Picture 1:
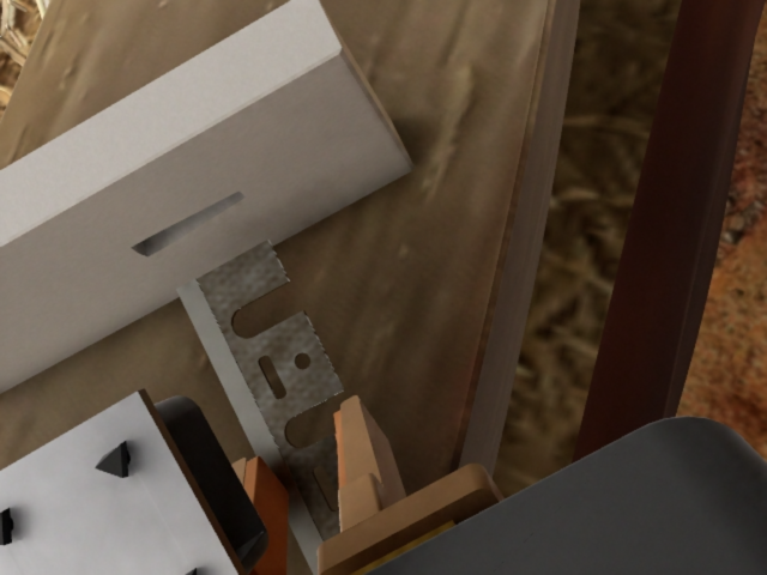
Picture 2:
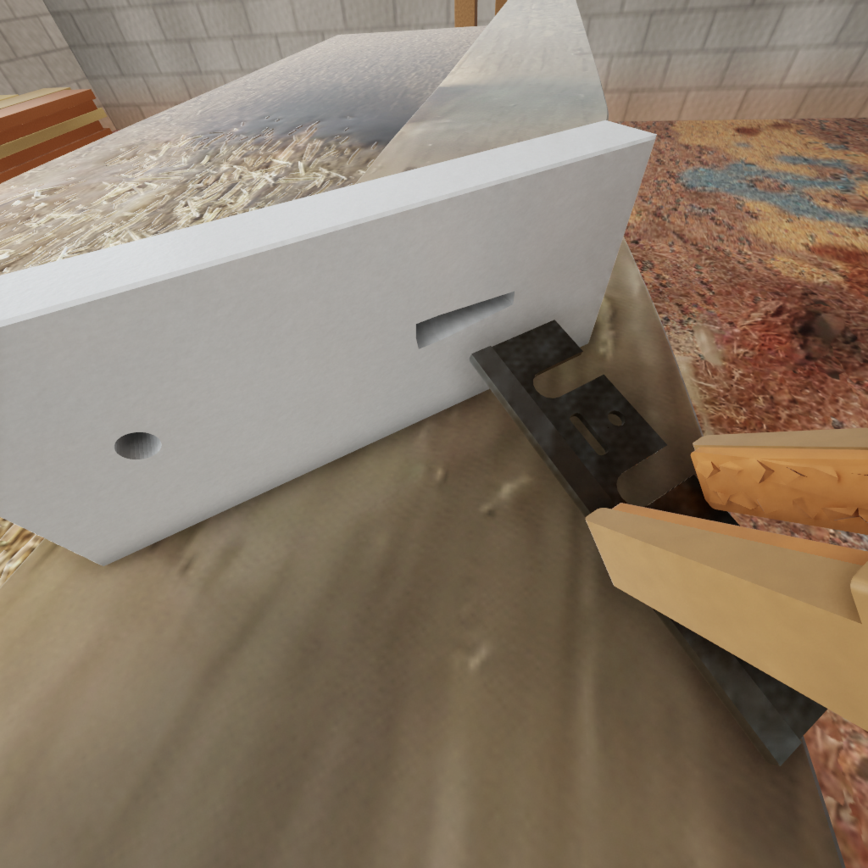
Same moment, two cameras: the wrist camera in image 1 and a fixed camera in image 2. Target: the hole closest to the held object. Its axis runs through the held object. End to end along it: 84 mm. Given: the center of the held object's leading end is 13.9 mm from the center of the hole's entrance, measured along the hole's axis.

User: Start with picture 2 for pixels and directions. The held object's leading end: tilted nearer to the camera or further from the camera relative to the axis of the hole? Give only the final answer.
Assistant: Nearer
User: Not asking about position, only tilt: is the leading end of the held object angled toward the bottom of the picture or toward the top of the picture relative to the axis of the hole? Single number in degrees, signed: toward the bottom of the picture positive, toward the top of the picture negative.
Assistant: -8
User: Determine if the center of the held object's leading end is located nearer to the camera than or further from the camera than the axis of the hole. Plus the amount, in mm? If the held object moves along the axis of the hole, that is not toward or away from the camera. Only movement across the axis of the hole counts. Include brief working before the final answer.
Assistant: Picture 2: leading end at (512, 339), hole at (466, 317)
Picture 1: leading end at (222, 264), hole at (190, 224)
Let g be the gap along the axis, d the offset away from picture 2's camera, and s the offset downward in picture 2
s ≈ -3.4 mm
In picture 2 it looks 11.5 mm out along the axis: 0.73 g + 0.69 d + 0.02 s = 11.5
In picture 1 it looks 3.6 mm across the axis (right is positive): 0.86 d - 0.51 s = 3.6
Solving: g = 13.8 mm, d = 2.2 mm
So: 2.2 mm further
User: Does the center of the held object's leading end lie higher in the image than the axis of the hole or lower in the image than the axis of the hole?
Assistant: Higher
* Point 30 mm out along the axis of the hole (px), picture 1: (231, 334)
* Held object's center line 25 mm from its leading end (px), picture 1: (270, 361)
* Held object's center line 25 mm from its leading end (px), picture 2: (580, 421)
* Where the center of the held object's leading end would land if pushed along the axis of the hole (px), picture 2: (480, 310)
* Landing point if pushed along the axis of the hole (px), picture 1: (203, 215)
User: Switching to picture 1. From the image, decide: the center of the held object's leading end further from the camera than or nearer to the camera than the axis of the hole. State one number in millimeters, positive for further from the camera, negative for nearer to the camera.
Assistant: -1.8
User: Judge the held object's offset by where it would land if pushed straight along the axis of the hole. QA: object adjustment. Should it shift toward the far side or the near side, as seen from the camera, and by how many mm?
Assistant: Far side, 1.8 mm
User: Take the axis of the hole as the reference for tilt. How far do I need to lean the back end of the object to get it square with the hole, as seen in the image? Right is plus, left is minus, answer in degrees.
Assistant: -5°
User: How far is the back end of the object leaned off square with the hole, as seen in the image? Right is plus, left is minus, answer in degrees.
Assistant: 5°
